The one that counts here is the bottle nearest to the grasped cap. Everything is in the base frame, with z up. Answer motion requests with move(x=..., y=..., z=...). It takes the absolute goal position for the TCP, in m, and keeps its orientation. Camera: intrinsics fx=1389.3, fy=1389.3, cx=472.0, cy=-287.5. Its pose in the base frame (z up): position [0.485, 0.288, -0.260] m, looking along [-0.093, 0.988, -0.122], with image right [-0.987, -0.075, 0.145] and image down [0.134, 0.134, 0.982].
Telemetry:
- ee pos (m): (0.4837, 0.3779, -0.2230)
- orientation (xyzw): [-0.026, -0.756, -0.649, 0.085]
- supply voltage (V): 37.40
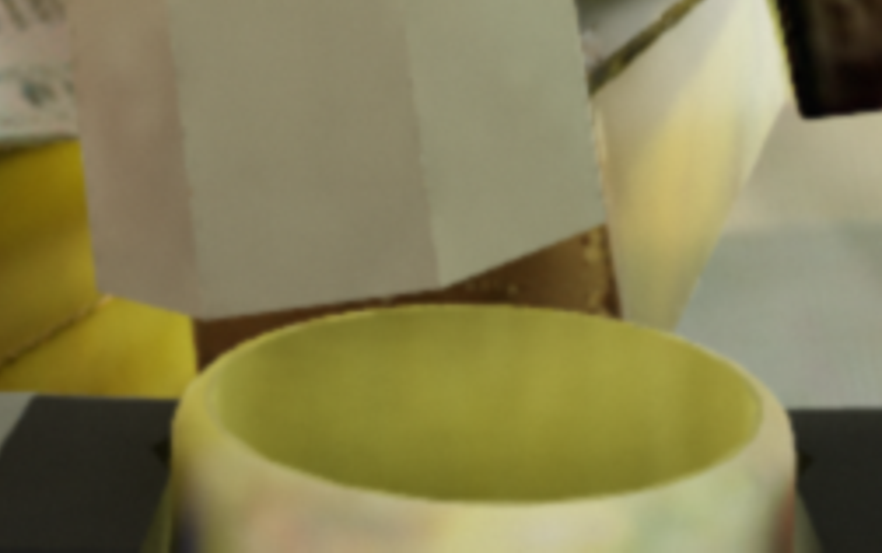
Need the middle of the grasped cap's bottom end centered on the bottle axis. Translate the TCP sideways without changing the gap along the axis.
move(x=0.4890, y=0.3757, z=-0.2230)
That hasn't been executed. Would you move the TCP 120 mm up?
move(x=0.4837, y=0.3779, z=-0.1030)
